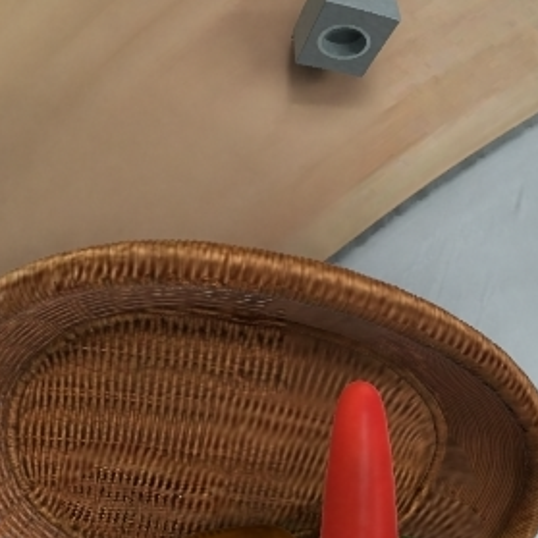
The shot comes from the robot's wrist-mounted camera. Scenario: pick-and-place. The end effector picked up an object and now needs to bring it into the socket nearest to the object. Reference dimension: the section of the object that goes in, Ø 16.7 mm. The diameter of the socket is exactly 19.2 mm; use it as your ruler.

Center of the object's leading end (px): (359, 380)
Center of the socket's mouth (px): (344, 42)
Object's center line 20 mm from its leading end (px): (361, 439)
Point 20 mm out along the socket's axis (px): (347, 69)
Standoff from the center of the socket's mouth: 160.3 mm
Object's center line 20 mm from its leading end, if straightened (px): (361, 439)
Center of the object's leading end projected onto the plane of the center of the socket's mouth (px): (334, 51)

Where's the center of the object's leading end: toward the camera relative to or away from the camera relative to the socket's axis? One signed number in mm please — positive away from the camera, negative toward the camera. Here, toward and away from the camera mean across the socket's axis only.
5.6

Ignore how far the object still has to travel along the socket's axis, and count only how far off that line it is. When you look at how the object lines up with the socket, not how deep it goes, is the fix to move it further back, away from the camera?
No

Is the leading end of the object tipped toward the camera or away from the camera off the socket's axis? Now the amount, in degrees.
9 degrees toward
